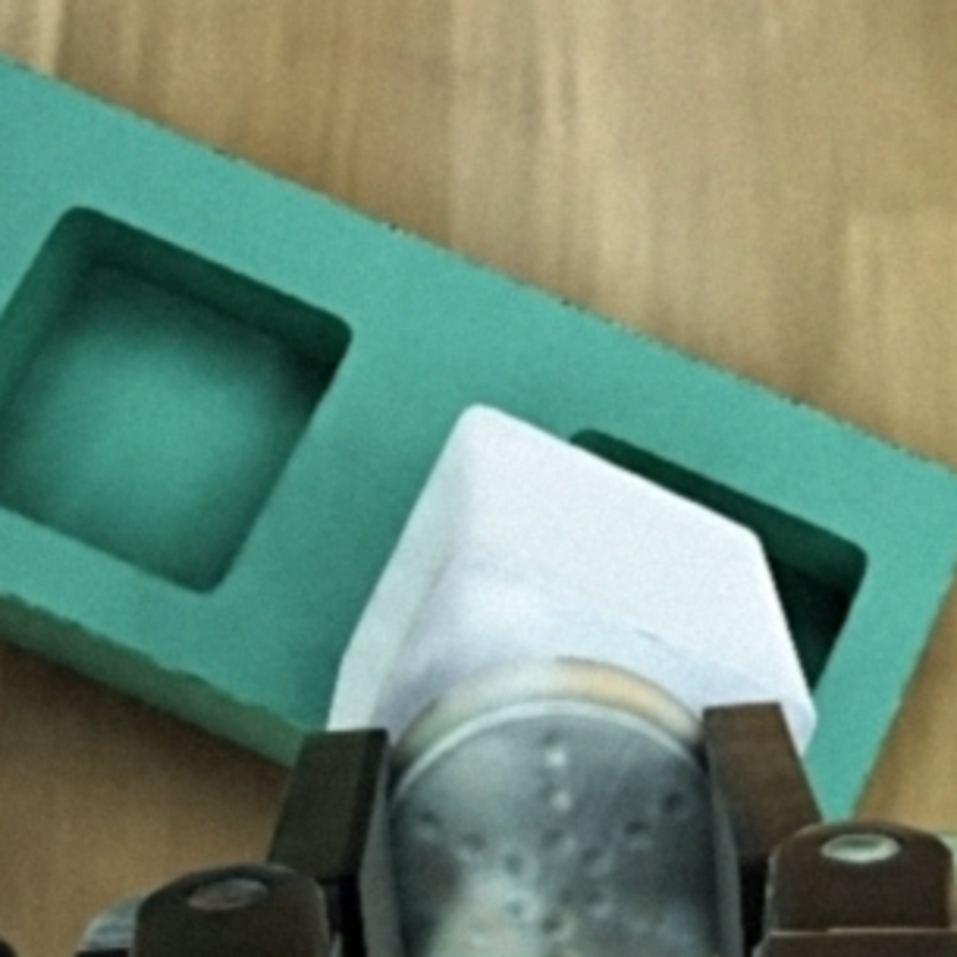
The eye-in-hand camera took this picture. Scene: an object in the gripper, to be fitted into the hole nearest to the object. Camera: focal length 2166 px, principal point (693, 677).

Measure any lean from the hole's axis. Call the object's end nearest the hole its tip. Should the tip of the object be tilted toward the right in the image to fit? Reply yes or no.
yes
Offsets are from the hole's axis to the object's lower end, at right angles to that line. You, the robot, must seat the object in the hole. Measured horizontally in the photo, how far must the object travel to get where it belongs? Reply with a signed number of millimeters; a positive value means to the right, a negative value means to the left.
+12.7 mm
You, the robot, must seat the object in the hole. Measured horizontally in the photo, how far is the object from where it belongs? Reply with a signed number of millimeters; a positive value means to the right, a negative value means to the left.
-12.7 mm
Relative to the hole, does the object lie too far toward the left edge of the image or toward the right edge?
It lies too far toward the left edge.
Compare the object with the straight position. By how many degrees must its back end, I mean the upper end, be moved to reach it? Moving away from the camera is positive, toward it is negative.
+38°
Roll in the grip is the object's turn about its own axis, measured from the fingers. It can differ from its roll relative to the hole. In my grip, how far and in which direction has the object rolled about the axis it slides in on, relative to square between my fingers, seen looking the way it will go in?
30° clockwise
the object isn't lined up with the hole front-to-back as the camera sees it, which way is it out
forward, toward the camera
